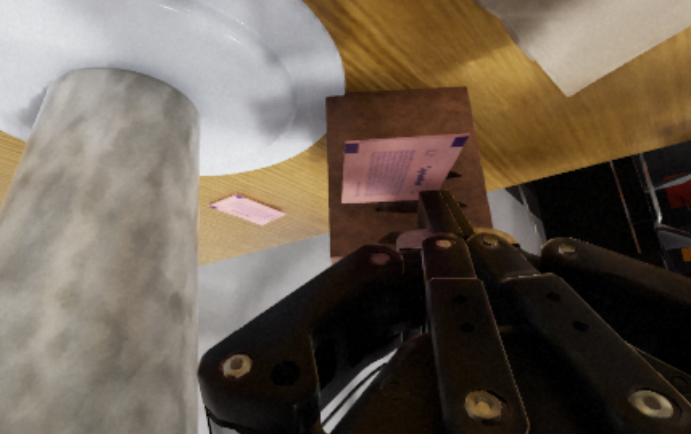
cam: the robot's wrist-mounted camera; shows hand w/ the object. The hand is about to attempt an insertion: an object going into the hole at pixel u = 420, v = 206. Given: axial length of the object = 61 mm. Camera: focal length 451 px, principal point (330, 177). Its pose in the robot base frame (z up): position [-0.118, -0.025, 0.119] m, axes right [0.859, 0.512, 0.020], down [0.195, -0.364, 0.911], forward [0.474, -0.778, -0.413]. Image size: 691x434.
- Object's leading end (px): (387, 201)
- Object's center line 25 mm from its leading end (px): (394, 181)
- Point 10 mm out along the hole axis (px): (424, 197)
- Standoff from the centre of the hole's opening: 18.9 mm
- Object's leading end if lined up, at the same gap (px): (427, 189)
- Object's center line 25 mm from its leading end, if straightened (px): (392, 174)
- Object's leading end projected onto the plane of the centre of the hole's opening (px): (384, 217)

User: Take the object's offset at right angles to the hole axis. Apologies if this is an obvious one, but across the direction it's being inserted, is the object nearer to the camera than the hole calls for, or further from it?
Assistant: nearer

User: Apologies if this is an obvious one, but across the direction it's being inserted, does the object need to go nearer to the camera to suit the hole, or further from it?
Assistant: further

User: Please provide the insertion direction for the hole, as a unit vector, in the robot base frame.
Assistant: [0.56, -0.83, 0.00]

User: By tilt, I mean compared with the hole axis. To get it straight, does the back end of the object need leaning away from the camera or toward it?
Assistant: Away from the camera

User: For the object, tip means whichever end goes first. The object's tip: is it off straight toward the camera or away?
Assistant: Away, by 5°.

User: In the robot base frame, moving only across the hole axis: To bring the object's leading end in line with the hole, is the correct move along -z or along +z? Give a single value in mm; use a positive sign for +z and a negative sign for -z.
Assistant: -4.4

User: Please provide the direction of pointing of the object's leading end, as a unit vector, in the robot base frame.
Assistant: [0.54, -0.84, -0.10]
